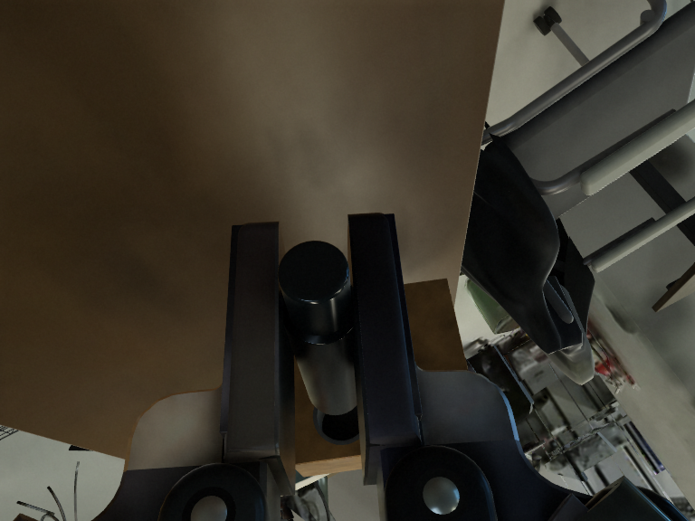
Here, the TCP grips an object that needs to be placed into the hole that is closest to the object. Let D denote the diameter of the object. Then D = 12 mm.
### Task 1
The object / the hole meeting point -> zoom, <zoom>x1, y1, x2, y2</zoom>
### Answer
<zoom>220, 250, 460, 490</zoom>
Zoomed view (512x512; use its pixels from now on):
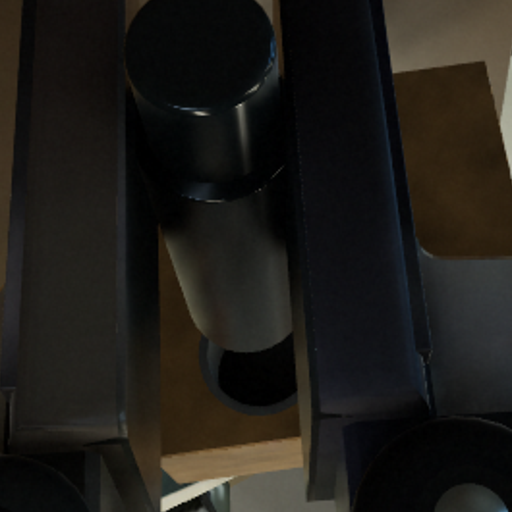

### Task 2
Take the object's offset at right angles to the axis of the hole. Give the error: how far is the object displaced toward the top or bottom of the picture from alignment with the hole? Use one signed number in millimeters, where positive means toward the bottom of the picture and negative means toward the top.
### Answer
+1.9 mm

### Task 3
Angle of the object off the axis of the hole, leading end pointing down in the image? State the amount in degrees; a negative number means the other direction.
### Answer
+1

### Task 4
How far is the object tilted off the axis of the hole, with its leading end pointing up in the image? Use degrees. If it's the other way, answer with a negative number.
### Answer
-1

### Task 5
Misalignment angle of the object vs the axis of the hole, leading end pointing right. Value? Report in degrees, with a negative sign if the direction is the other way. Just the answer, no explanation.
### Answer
-1

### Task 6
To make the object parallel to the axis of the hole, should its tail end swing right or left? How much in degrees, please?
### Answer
left, 1°

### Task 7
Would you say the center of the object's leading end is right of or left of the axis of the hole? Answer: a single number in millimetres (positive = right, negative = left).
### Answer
+1.1

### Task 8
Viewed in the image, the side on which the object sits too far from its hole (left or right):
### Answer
Right
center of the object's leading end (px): (247, 293)
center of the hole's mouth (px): (260, 351)
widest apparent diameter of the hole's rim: 108 px
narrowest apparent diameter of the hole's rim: 104 px
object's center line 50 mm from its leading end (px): (204, 74)
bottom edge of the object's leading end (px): (246, 353)
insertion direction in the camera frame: [0.06, 0.46, 0.89]
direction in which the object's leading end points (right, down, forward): [0.04, 0.48, 0.88]
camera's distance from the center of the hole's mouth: 16.1 cm

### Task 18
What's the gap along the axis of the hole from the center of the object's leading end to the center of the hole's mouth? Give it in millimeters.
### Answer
Unclear when looking along the axis: about 23 to 40 mm. A side view would help.
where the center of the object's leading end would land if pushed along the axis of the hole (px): (268, 366)
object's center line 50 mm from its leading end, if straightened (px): (187, 92)
